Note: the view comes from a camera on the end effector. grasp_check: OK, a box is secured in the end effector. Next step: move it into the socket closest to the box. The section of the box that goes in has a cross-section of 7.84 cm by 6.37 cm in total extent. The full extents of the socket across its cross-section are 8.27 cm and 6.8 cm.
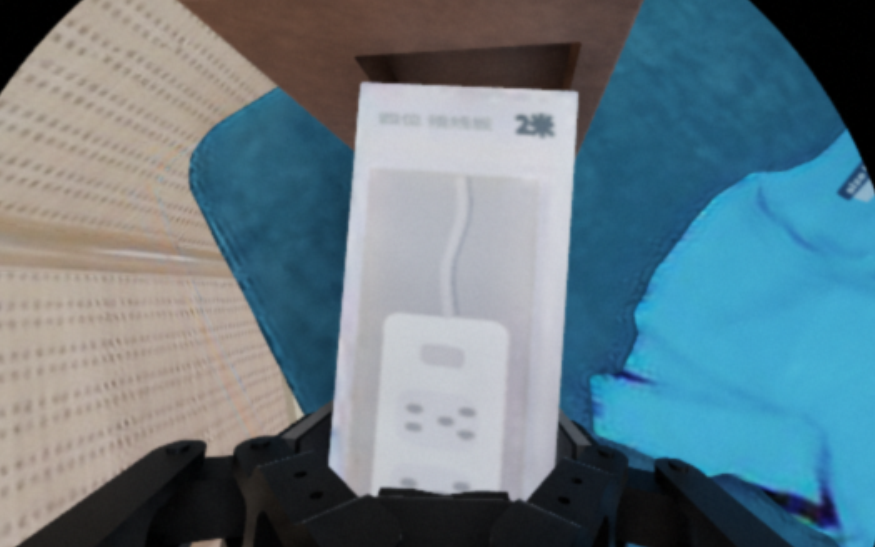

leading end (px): [471, 120]
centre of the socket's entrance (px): [473, 102]
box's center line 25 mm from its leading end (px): [467, 175]
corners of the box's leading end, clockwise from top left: [359, 80], [579, 89], [547, 148], [404, 140]
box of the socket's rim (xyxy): [352, 41, 582, 138]
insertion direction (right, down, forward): [0.05, -0.99, 0.14]
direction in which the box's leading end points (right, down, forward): [0.08, -1.00, 0.03]
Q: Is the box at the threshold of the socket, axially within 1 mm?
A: no
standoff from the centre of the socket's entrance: 0.0095 m
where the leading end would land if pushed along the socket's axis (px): [472, 101]
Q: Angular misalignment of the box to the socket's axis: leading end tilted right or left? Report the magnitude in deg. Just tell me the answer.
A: 1° right
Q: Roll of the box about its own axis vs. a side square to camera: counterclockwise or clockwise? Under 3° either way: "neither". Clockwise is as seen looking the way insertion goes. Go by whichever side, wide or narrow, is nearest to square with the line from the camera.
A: counterclockwise
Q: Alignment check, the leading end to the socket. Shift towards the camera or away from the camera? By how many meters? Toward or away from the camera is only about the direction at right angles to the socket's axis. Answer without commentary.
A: 0.0010 m away
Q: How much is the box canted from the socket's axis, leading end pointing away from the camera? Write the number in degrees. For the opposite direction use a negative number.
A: -6
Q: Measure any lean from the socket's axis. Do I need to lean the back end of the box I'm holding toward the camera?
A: Yes.
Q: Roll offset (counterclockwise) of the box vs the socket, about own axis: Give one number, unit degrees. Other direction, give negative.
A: -5
